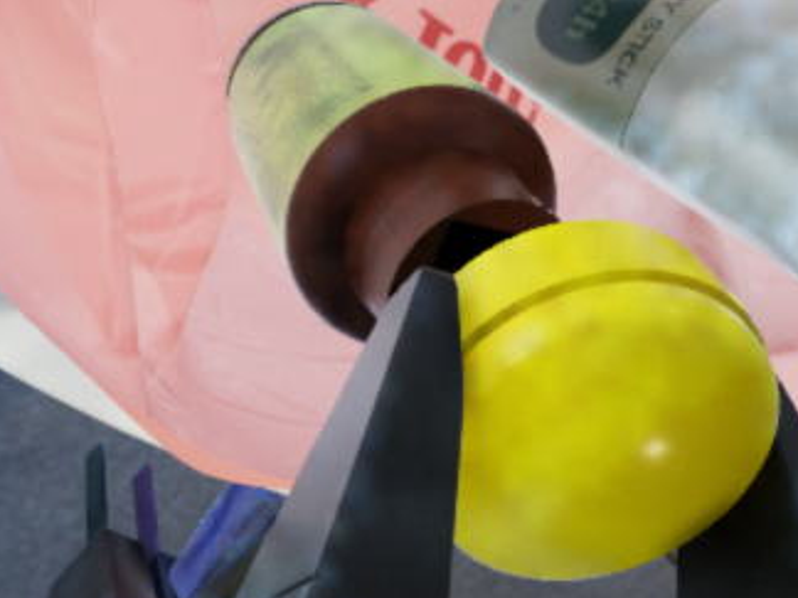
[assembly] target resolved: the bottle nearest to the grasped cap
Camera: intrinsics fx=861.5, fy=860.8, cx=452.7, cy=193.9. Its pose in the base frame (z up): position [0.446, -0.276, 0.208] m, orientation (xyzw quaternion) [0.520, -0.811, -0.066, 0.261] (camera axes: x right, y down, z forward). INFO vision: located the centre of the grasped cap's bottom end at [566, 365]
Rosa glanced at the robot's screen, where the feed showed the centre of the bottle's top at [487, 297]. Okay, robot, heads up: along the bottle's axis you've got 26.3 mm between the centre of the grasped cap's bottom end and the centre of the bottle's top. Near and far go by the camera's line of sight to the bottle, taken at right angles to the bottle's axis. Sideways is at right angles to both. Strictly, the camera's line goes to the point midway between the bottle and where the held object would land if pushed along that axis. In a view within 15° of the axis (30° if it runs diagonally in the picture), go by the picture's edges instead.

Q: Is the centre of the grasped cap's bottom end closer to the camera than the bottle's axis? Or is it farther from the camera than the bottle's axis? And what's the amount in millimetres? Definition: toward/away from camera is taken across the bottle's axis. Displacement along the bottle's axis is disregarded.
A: 5 mm closer

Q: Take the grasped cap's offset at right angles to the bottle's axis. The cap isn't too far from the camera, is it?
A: No, it isn't.

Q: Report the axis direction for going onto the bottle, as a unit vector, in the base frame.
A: [0.00, 0.00, -1.00]

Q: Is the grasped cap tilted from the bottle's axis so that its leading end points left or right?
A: Right

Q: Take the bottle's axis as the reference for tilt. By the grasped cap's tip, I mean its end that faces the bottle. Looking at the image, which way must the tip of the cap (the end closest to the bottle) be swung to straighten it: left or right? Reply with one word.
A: left

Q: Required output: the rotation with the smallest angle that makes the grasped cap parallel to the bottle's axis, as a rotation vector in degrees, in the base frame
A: [11, 1, 0]

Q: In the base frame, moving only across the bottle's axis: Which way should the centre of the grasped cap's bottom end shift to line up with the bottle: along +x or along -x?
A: -x
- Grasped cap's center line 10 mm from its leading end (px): [594, 424]
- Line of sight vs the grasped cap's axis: 43 degrees
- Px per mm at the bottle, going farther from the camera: 5.4
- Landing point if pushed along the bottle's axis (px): [481, 265]
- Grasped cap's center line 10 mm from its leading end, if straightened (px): [609, 416]
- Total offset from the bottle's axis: 6 mm
